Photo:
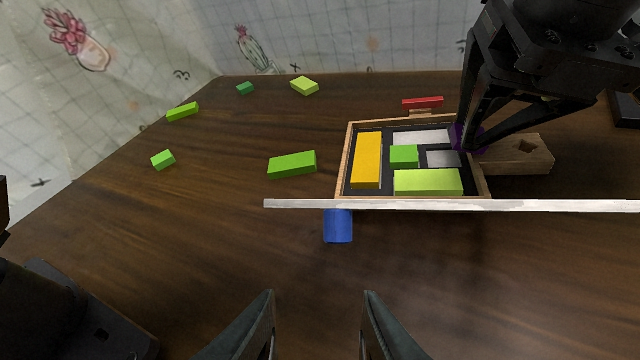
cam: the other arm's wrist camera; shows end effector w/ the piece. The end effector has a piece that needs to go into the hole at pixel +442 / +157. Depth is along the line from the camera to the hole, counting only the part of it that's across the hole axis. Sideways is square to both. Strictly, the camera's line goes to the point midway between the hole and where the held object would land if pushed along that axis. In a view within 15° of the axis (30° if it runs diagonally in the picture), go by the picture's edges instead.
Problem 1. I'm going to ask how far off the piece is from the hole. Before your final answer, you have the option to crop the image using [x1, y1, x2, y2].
[380, 70, 520, 210]
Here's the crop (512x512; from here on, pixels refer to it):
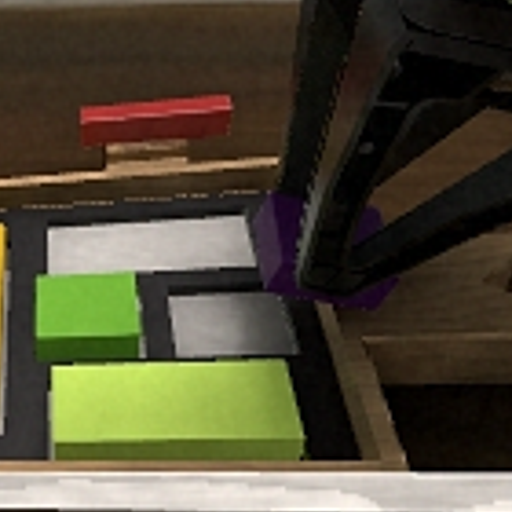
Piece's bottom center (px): (311, 265)
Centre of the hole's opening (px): (230, 318)
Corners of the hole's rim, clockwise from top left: (166, 286), (281, 280), (301, 353), (176, 357)
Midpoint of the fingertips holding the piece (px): (317, 240)
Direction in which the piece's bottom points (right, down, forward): [-0.04, 0.60, 0.80]
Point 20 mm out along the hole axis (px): (238, 259)
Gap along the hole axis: 16 mm
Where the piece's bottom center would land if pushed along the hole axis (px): (301, 312)
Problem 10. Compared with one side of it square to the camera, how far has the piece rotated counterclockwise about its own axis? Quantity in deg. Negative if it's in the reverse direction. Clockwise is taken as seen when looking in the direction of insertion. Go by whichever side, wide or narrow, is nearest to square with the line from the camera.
28
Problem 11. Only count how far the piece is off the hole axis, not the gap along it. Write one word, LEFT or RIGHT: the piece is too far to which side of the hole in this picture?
RIGHT
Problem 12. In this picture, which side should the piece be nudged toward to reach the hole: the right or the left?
It should be nudged toward the left.
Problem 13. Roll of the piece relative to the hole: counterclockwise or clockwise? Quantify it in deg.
Clockwise, 1°
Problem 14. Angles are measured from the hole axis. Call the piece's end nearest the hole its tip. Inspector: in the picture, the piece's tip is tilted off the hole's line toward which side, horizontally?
Left
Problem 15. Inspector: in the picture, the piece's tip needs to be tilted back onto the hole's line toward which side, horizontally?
Right
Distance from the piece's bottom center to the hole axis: 18 mm
